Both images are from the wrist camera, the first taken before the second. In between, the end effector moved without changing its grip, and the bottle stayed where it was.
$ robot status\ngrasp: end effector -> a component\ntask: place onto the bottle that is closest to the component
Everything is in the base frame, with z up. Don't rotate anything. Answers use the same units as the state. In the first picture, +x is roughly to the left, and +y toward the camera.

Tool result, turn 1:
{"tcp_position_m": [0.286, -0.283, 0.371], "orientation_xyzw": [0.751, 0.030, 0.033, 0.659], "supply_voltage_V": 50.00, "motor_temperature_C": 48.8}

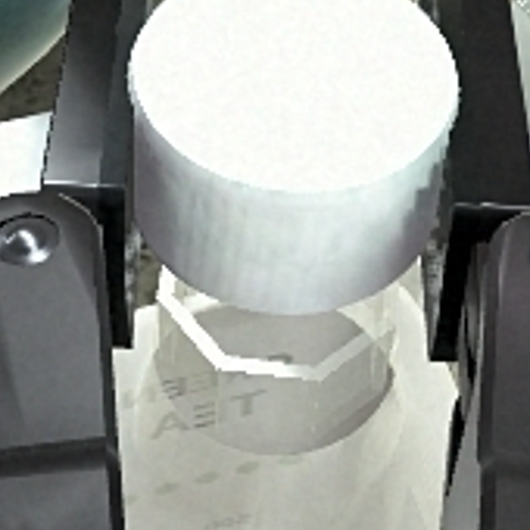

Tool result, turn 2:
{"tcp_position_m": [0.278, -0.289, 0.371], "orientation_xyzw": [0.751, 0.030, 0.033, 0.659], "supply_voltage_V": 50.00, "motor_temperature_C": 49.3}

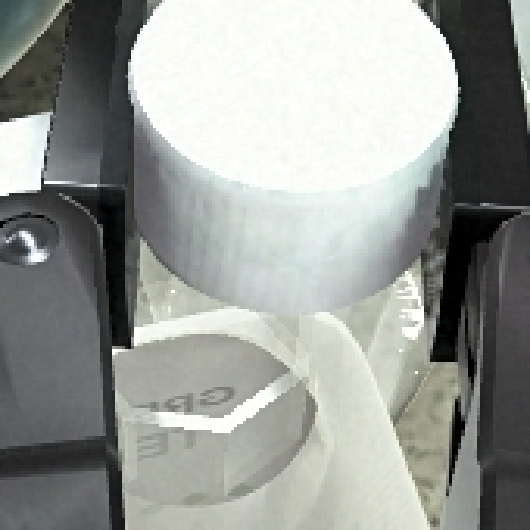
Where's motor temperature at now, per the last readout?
49.3 C

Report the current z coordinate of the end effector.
0.371

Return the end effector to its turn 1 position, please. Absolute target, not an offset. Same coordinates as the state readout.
[0.286, -0.283, 0.371]

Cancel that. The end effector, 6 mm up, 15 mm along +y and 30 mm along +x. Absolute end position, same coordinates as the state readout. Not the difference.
[0.308, -0.274, 0.377]
